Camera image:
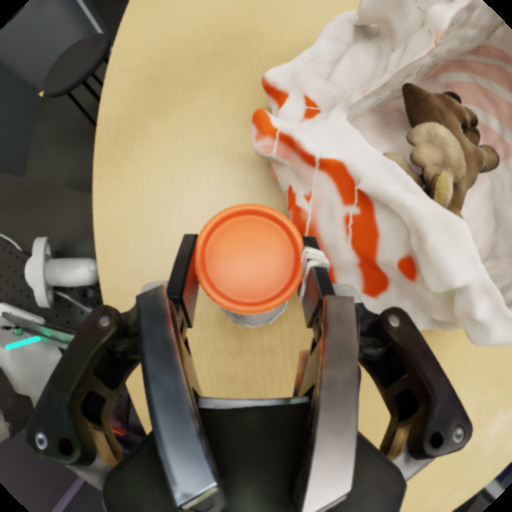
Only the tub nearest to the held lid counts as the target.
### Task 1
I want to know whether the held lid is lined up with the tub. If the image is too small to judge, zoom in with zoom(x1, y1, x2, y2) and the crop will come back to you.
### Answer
zoom(170, 130, 380, 340)
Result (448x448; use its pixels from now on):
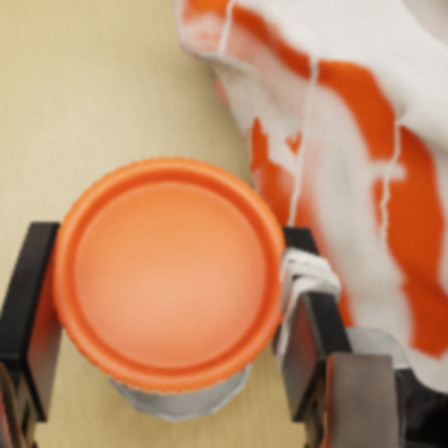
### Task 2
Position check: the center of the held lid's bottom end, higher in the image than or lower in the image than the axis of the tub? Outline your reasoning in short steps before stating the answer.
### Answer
Leading end at (170, 277), tub at (178, 345)
Gap along the axis ≈ 30.8 mm
Pushed straight on, it lands at (171, 276)
Its miss has a component of 68.9 px toward the top of the picture
Scale that way ≈ 3.51 px/mm
Offset = 68.9 / 3.51 = 19.6 mm
Final answer: higher
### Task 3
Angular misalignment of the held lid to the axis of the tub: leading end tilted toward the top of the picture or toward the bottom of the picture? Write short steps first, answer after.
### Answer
Leading end at (170, 277)
10 mm back along its center line: (171, 266)
If it were straight, that would be at (169, 278)
The difference has a component of 11.8 px toward the top of the picture
At about 4.93 px/mm, that's 11.8 / 4.93 = 2.4 mm
Its tail end leans asin(2.4 / 10) = 14° that way, so its leading end points toward the bottom of the picture
Final answer: down
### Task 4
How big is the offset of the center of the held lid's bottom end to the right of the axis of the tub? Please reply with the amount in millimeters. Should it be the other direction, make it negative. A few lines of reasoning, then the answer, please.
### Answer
Leading end at (170, 277), tub at (178, 345)
Gap along the axis ≈ 30.8 mm
Pushed straight on, it lands at (171, 276)
Its miss has a component of 6.9 px to the left
Scale that way ≈ 3.52 px/mm
Offset = 6.9 / 3.52 = 2.0 mm
Final answer: -2.0
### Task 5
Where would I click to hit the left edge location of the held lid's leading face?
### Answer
(55, 276)
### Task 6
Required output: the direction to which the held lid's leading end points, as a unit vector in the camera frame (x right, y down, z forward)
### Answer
[-0.05, 0.25, 0.97]
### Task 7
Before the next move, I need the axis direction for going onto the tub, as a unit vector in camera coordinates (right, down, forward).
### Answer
[-0.02, 0.01, 1.00]
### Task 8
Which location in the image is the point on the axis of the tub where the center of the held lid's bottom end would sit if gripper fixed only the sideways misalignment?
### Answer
(178, 365)
